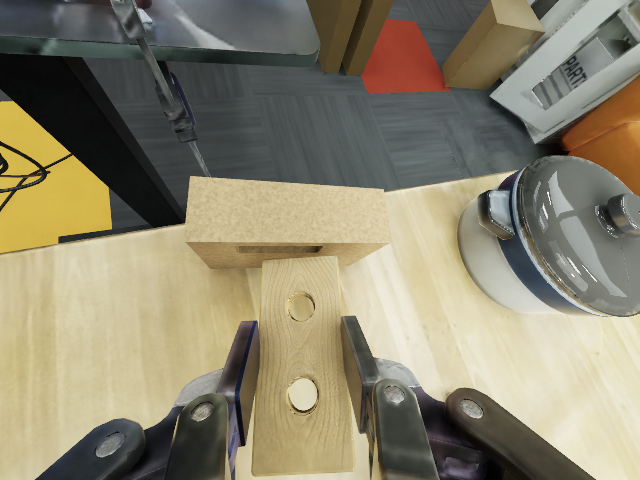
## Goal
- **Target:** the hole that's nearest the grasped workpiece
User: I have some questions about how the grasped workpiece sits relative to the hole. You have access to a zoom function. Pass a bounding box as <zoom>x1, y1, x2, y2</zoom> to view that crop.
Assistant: <zoom>130, 110, 480, 460</zoom>
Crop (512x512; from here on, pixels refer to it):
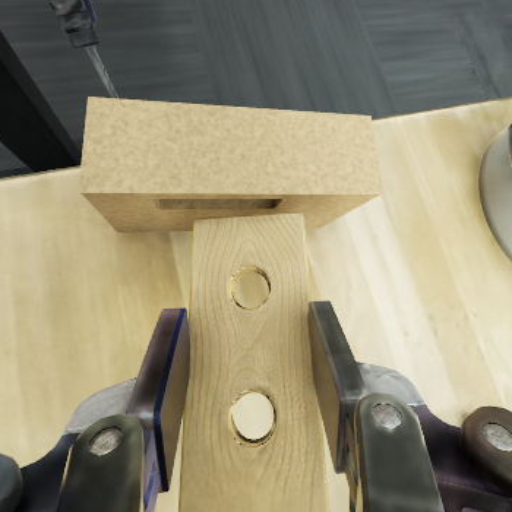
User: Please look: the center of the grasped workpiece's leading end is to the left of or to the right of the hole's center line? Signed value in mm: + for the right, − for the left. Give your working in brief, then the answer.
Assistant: Leading end at (249, 218), hole at (219, 204)
Gap along the axis ≈ 5.5 mm
Pushed straight in, it lands at (248, 204)
Its miss has a component of 29.2 px to the right
Scale that way ≈ 2.69 px/mm
Offset = 29.2 / 2.69 = 10.9 mm
Final answer: 10.9
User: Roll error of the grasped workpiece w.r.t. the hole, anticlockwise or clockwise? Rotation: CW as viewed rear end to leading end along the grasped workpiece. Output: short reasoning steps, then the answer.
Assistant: Across its leading end, its midline runs from (196, 221) to (302, 214)
Matched to the hole, that would run from (194, 216) to (300, 220)
So it's rolled about 16° anticlockwise
Final answer: anticlockwise
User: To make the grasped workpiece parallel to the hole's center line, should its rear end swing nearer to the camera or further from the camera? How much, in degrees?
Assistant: 9° further
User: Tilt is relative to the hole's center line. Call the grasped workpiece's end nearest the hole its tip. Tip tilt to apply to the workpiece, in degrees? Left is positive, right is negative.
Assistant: +2°
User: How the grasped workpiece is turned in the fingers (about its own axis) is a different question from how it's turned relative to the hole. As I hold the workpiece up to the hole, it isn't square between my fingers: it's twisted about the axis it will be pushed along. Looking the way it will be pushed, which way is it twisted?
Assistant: Counterclockwise
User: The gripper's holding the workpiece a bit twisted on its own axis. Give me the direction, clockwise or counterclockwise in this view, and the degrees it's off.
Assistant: Counterclockwise, 6°
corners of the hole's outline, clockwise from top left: (153, 198), (283, 199), (274, 208), (156, 209)
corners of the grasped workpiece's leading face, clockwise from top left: (193, 217), (303, 210), (302, 219), (199, 225)
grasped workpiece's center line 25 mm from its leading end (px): (250, 286)
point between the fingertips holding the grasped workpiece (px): (249, 328)
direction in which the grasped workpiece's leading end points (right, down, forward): [-0.05, -0.90, 0.43]
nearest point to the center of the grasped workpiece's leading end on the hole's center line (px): (220, 218)
